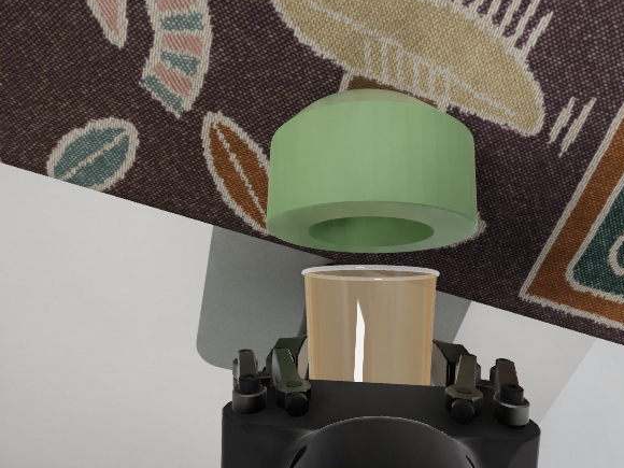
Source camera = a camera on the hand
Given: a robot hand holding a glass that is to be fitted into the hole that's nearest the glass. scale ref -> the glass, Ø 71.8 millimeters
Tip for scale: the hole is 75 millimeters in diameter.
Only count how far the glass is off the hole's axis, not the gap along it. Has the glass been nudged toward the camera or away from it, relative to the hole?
Toward it

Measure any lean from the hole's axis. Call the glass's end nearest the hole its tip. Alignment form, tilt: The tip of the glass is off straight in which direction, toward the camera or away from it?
The tip is off straight by 3.1° toward the camera.
